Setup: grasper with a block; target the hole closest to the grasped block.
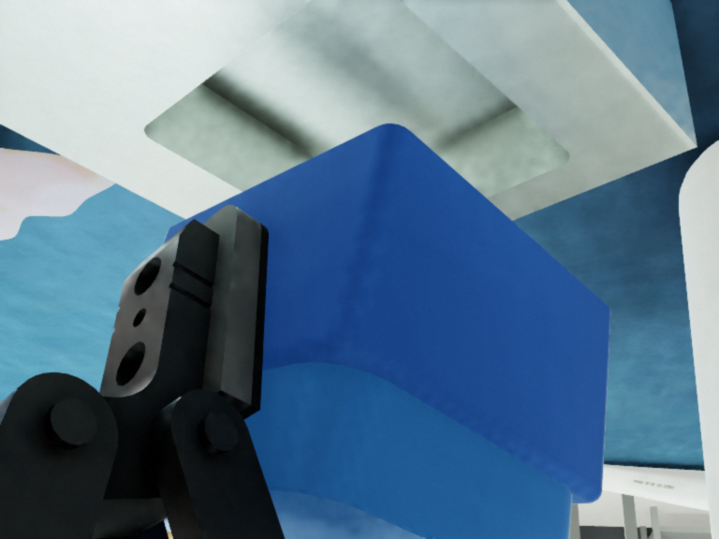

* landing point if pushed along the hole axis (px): (390, 151)
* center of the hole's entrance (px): (355, 145)
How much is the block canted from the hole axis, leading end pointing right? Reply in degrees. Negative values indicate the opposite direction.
+7.8
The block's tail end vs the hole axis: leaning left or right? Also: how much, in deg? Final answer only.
left, 7.8°
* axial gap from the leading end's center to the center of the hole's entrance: 29.3 mm
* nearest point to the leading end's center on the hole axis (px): (345, 264)
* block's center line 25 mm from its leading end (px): (358, 386)
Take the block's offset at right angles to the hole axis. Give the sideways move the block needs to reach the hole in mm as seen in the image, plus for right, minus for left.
-7.6 mm
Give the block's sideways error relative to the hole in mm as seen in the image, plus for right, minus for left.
+7.6 mm
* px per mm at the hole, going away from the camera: 2.9
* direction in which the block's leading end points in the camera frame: [0.20, -0.85, 0.49]
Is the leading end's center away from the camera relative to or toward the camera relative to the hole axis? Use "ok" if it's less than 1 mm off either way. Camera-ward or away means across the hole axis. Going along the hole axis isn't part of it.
away
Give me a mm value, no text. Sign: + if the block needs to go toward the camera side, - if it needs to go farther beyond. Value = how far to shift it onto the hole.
1.3
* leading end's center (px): (383, 270)
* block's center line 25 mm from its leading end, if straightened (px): (376, 389)
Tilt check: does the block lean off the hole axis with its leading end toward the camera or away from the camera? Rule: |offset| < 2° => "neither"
neither
